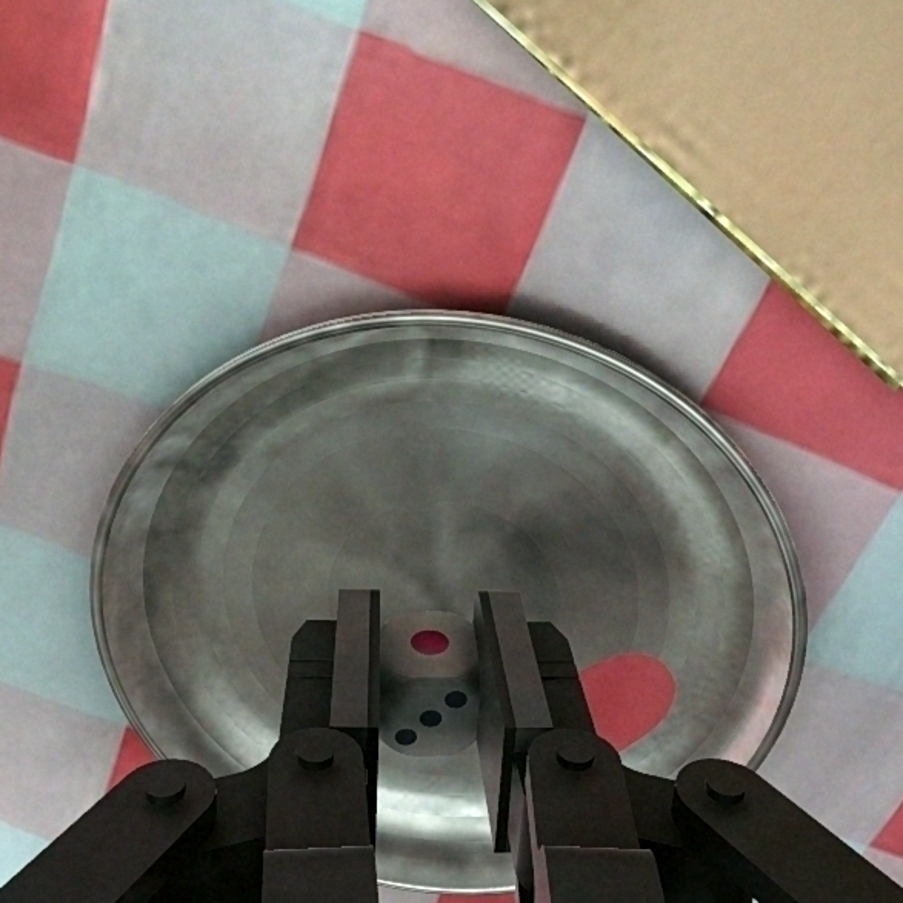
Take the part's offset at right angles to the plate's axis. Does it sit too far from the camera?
No.
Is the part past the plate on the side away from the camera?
No
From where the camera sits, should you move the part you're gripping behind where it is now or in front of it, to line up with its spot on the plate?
Behind
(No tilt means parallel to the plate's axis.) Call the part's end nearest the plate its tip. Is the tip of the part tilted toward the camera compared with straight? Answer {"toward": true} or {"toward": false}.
{"toward": true}
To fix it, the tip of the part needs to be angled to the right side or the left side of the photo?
It needs to be angled to the right side.
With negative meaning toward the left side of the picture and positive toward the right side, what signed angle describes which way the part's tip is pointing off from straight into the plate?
-8°
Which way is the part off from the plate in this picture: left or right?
left
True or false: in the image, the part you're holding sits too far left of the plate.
True
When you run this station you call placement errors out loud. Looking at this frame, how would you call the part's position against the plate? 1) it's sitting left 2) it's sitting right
1
